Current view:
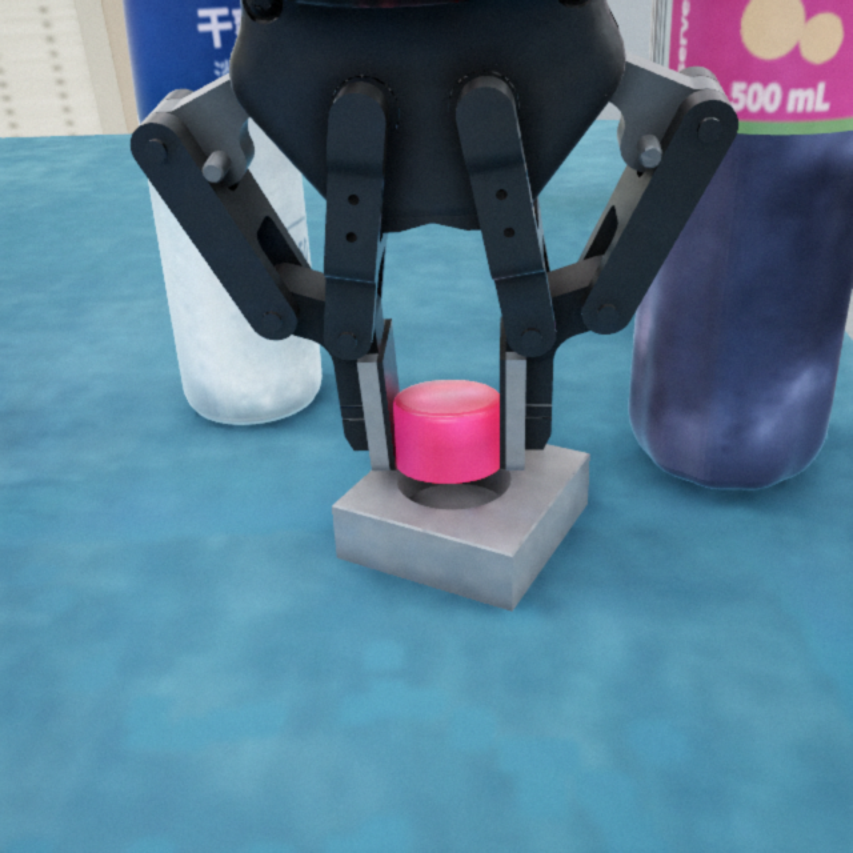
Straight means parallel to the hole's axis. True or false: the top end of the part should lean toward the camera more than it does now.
True

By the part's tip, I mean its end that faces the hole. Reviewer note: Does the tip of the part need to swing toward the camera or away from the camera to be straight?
The tip needs to swing 6° away from the camera.

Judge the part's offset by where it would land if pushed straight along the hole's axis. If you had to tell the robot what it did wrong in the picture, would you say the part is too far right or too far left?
I'd say it's too far left.

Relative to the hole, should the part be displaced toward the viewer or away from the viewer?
Toward the viewer

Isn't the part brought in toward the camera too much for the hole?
No
